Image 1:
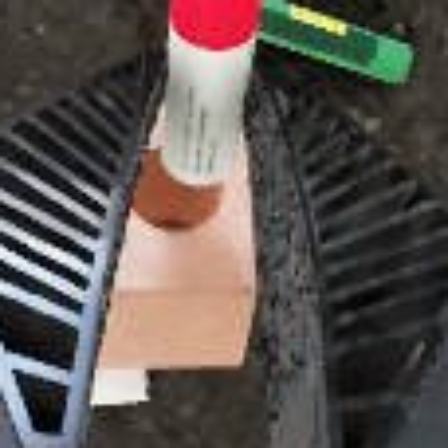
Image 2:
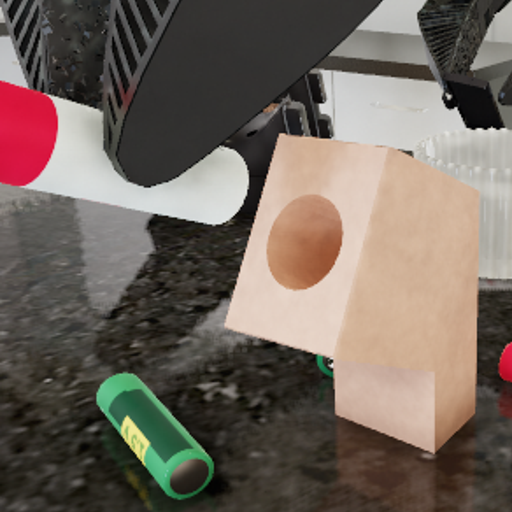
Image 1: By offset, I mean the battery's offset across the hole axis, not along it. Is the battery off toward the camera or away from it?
toward

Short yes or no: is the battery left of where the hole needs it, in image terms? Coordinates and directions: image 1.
No

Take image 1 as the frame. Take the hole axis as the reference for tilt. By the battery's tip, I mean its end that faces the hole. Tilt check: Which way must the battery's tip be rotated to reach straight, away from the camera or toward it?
The tip must be rotated 4° away from the camera.
